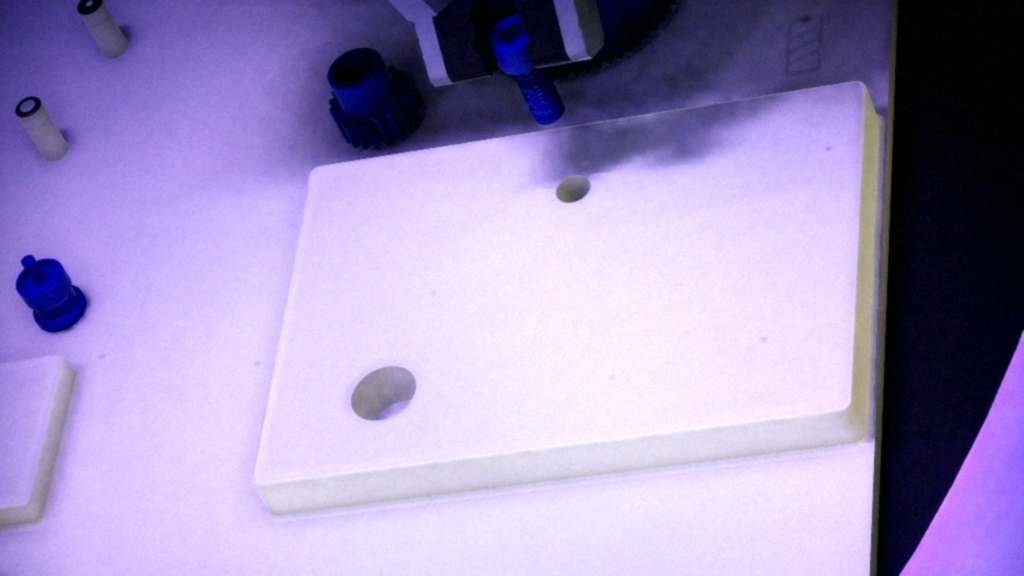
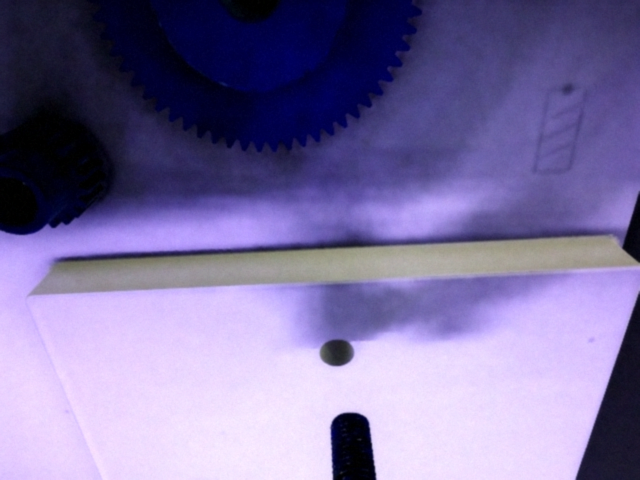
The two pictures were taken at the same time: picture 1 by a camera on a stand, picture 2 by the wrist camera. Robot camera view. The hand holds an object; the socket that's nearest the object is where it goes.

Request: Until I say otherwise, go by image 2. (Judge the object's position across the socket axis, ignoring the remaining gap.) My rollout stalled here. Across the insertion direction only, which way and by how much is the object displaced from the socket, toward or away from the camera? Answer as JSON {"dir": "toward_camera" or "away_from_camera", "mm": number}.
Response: {"dir": "toward_camera", "mm": 3}
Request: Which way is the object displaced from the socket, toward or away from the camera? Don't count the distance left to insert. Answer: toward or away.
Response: toward
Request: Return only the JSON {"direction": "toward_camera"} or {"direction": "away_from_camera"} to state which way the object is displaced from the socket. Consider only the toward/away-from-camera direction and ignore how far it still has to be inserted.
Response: {"direction": "toward_camera"}
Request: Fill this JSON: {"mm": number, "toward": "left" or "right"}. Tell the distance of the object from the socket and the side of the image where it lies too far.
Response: {"mm": 2, "toward": "right"}
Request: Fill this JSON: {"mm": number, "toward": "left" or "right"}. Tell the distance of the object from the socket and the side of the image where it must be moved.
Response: {"mm": 2, "toward": "left"}
